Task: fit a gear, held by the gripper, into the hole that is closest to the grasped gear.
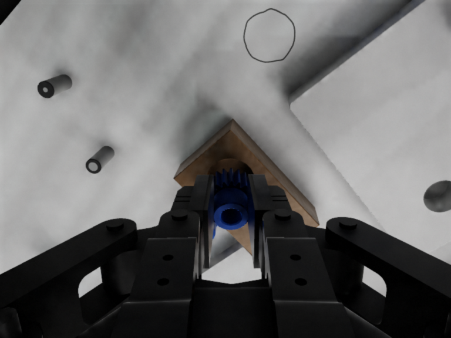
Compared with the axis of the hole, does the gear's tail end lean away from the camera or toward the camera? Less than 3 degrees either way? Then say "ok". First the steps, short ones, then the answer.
Leading end at (230,187)
20 mm back along its center line: (230,216)
If it were straight, that would be at (226,209)
The difference has a component of 7.1 px away from the camera
At about 2.09 px/mm, that's 7.1 / 2.09 = 3.4 mm
Its tail end leans asin(3.4 / 20) = 10° that way, so its leading end points toward the camera
Answer: away
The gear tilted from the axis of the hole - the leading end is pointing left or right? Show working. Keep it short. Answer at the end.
Leading end at (230,187)
20 mm back along its center line: (230,216)
If it were straight, that would be at (226,209)
The difference has a component of 5.3 px right
At about 2.41 px/mm, that's 5.3 / 2.41 = 2.2 mm
Its tail end leans asin(2.2 / 20) = 6° that way, so its leading end points left
Answer: left
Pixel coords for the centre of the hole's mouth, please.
(230,181)
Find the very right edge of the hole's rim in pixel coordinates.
(254,185)
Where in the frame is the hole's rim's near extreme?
(234,158)
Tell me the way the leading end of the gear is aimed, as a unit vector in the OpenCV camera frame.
[-0.01, -0.56, 0.83]
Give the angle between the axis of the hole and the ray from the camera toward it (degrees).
26 degrees
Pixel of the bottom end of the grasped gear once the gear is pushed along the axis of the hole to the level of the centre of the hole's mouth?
(230,182)
